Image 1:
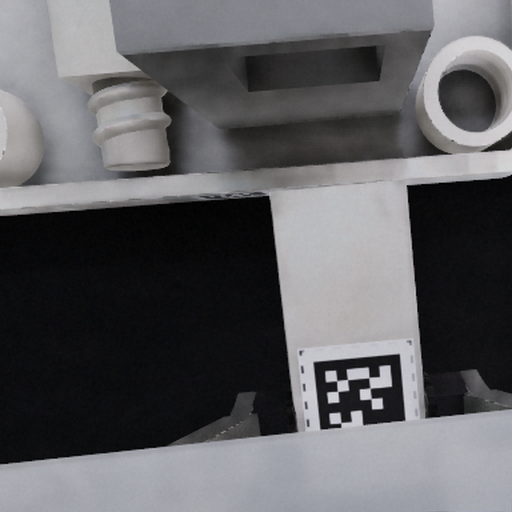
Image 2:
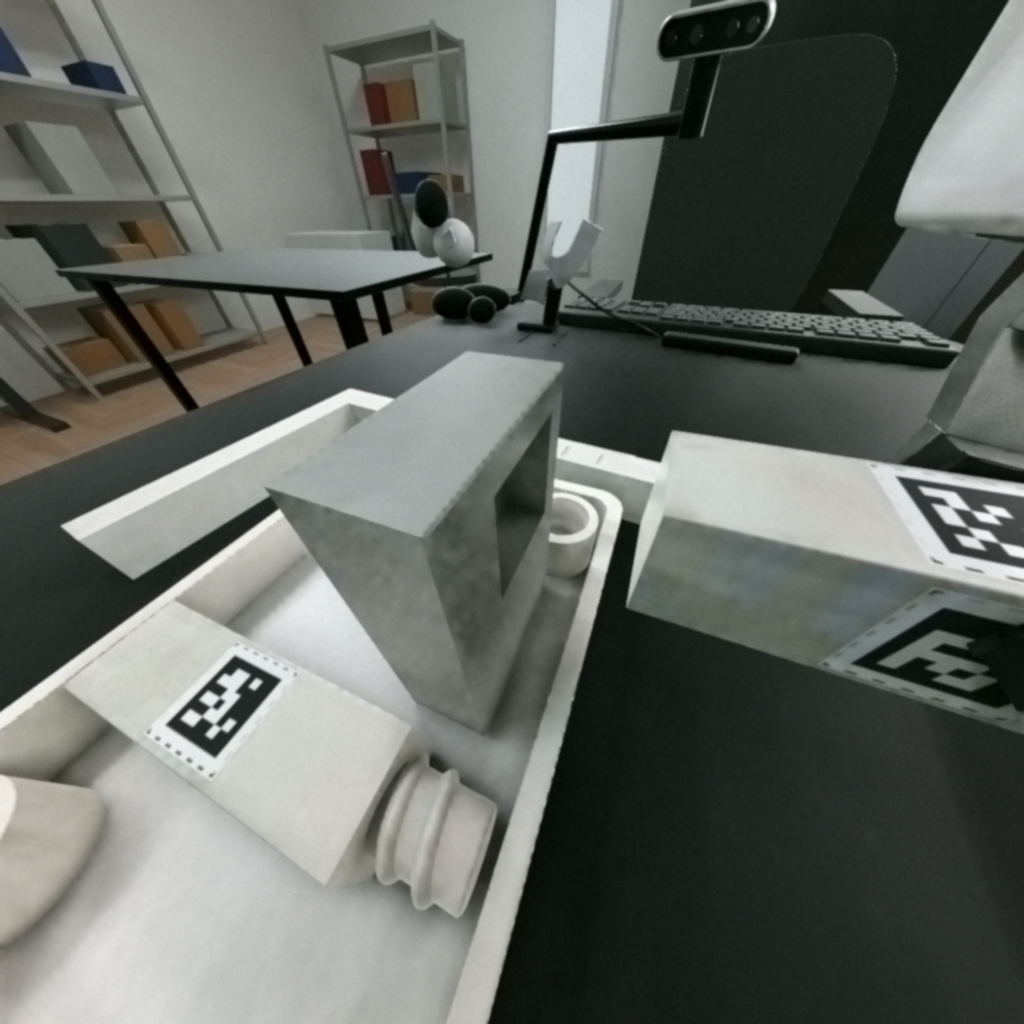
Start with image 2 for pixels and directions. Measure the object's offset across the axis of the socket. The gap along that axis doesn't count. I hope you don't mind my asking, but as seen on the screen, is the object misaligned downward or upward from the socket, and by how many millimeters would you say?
Upward, 4.2 mm
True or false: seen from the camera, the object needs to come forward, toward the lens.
True
